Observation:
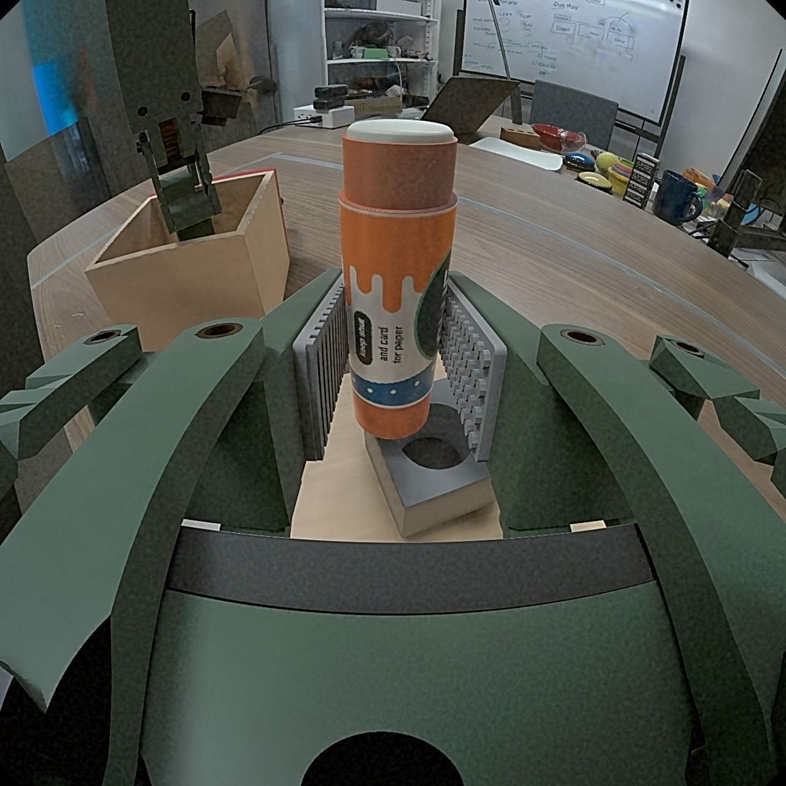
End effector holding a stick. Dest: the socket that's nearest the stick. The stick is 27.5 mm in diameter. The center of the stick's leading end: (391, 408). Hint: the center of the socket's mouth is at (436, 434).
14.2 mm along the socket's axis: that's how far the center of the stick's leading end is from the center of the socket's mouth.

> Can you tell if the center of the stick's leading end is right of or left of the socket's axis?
Left

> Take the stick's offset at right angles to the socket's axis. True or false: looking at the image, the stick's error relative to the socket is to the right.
False

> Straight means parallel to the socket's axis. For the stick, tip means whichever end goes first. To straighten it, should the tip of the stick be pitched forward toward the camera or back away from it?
The tip should be pitched back away from the camera.

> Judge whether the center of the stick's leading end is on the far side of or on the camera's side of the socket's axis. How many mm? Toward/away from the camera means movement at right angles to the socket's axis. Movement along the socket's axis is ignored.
Far side, 0.1 mm

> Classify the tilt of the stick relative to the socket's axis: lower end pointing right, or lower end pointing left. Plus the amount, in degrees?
Left, 0.3°

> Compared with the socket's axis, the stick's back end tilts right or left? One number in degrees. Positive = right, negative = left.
0.3
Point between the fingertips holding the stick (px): (393, 306)
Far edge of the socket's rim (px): (438, 403)
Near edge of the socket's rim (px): (433, 469)
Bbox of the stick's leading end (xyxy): [353, 381, 428, 439]
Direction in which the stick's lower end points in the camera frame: [-0.02, 0.66, 0.75]
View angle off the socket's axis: 32.1°
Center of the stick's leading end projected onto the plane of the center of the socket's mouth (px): (390, 429)
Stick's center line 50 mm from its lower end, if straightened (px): (392, 299)
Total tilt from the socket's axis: 3.9°
